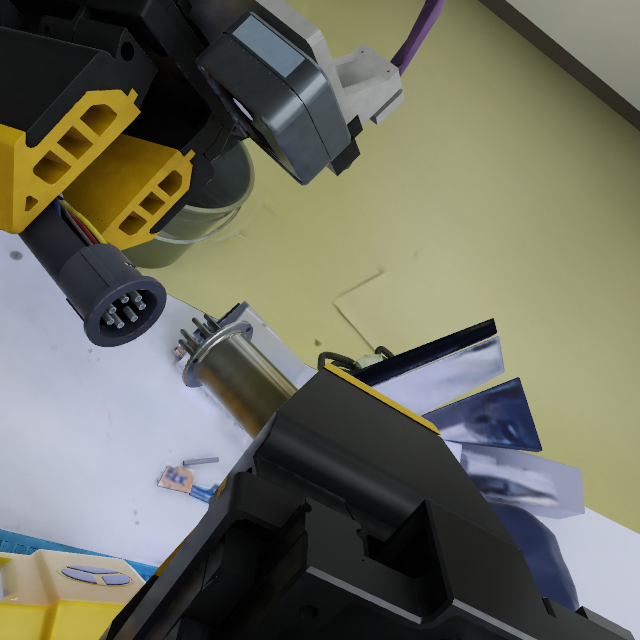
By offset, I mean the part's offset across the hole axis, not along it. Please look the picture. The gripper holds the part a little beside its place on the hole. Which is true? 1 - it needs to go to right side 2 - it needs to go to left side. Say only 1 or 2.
2
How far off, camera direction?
2.7 mm too far from the camera.
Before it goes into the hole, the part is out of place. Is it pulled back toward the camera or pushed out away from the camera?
Pushed out
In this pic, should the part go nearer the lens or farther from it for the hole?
Nearer
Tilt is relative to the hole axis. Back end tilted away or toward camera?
away
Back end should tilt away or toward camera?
toward
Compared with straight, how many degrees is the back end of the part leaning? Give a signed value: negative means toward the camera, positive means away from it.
+3°
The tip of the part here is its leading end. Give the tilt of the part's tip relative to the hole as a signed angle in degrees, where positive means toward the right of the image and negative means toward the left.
-2°
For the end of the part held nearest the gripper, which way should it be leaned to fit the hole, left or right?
left
